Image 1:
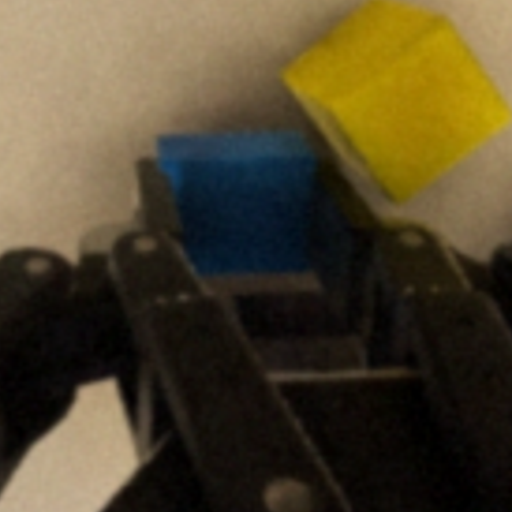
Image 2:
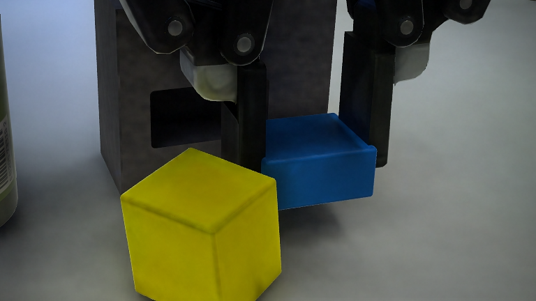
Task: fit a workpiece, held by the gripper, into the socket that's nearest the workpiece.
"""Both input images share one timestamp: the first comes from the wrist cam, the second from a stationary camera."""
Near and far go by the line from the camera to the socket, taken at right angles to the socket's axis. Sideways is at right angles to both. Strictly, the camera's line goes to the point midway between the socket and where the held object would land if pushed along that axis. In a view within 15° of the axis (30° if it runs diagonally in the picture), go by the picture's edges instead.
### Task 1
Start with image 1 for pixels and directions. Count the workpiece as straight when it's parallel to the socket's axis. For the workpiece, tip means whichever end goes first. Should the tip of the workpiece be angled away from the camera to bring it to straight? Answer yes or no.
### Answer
no
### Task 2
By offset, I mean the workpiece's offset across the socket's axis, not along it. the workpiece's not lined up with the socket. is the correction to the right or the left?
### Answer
to the right
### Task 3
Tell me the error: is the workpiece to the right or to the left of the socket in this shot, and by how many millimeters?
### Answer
To the left, 21.0 millimeters
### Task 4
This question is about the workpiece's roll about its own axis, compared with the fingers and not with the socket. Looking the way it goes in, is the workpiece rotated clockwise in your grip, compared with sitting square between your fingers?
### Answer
Yes
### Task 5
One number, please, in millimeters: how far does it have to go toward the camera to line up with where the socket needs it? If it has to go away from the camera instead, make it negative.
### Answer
+1.7 mm
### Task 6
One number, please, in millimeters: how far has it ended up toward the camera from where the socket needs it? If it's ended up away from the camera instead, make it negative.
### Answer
-1.7 mm
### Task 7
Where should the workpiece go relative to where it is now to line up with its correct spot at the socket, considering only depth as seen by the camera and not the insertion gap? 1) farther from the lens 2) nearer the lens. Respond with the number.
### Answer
2
